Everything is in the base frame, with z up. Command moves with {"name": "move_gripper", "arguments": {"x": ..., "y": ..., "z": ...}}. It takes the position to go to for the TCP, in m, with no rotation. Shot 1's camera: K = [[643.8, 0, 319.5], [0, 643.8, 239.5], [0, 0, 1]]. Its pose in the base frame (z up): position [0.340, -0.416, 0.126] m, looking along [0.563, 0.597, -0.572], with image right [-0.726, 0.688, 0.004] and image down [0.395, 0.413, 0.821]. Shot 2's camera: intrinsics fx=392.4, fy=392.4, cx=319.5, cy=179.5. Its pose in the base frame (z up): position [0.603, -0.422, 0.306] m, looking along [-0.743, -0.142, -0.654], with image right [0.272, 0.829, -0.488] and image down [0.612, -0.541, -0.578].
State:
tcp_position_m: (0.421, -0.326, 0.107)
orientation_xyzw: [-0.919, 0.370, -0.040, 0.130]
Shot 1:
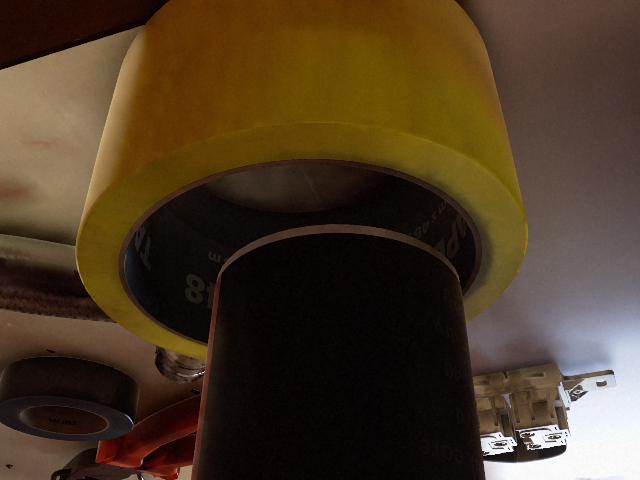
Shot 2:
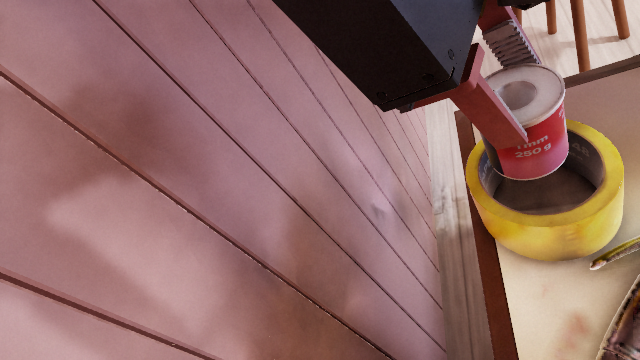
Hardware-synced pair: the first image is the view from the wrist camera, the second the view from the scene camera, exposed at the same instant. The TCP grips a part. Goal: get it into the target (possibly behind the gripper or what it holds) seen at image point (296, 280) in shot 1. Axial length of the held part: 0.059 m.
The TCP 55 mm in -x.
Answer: {"name": "move_gripper", "arguments": {"x": 0.366, "y": -0.326, "z": 0.107}}
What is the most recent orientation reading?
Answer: [-0.919, 0.370, -0.040, 0.130]
